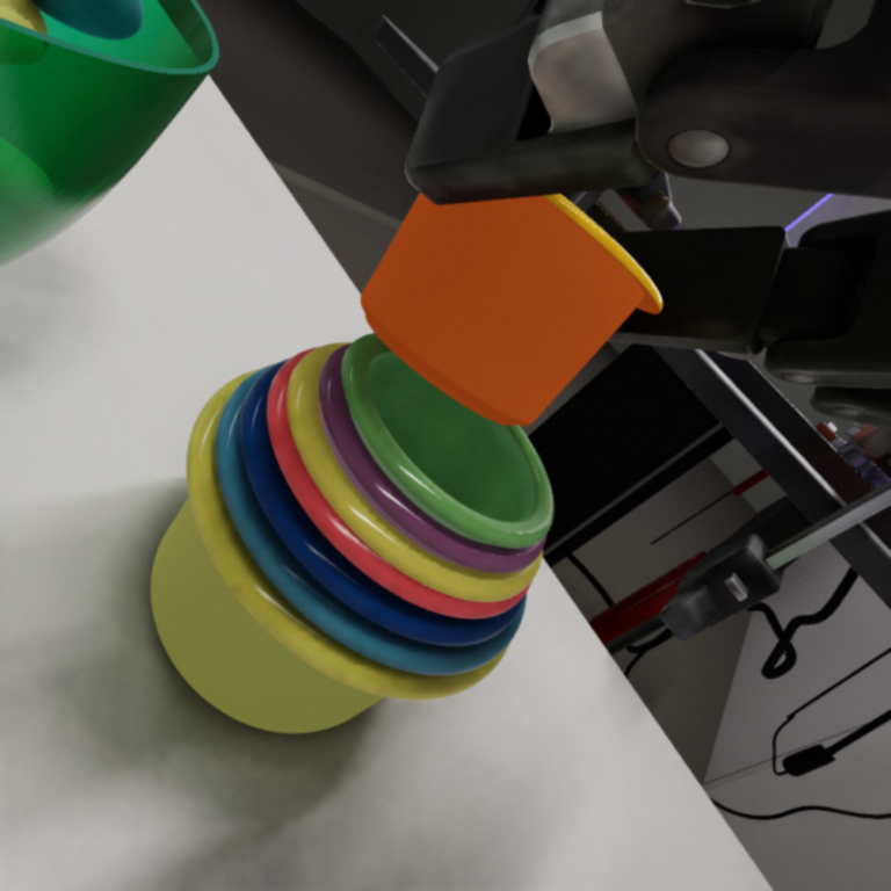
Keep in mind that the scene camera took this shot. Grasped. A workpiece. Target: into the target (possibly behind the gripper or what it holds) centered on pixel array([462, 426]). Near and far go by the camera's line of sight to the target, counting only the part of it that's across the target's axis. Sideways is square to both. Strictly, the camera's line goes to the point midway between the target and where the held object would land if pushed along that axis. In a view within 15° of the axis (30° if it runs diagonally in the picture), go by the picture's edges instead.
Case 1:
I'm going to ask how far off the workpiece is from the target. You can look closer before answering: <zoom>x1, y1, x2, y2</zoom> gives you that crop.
<zoom>170, 120, 690, 640</zoom>
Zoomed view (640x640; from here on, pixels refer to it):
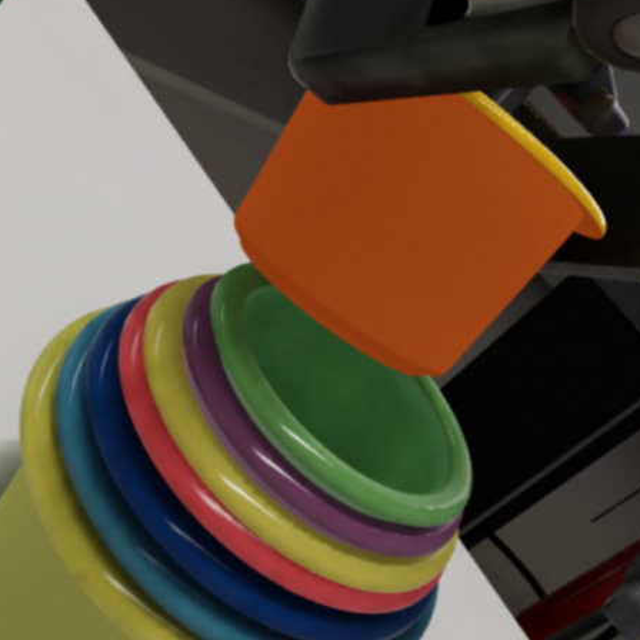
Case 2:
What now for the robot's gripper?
Tilt the workpiece's back end 7° to the right and 11° nearer to the camera, pivoting on its leading end. Shift the workpiece 0.011 m to the right and 0.001 m nearer to the camera. Then push it straight in.
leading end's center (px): (335, 305)
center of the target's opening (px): (359, 377)
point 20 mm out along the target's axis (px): (444, 294)
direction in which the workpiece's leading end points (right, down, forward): [-0.58, 0.76, 0.29]
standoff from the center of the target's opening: 0.006 m
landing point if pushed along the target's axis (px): (313, 328)
